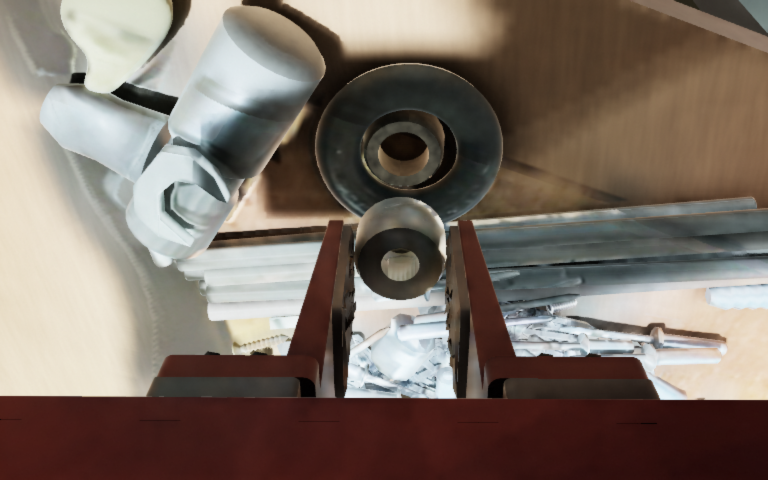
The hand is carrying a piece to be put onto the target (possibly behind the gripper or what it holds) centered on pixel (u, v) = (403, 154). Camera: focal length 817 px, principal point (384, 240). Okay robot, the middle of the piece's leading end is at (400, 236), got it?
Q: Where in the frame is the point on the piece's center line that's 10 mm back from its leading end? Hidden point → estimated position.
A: (400, 256)

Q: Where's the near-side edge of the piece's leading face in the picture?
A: (401, 196)

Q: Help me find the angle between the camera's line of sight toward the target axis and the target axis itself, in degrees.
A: 31

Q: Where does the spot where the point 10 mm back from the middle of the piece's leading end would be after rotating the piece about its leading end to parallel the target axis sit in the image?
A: (400, 260)

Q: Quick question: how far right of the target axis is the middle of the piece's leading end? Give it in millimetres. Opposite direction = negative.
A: -0.1

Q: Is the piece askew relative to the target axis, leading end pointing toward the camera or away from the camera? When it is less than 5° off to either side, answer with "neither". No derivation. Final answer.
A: away

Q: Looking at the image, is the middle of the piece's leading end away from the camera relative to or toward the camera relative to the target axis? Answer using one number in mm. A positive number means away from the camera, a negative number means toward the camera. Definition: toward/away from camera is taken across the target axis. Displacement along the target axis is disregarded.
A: 9.0

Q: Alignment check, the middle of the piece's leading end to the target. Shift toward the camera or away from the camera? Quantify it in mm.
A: 9.0 mm toward
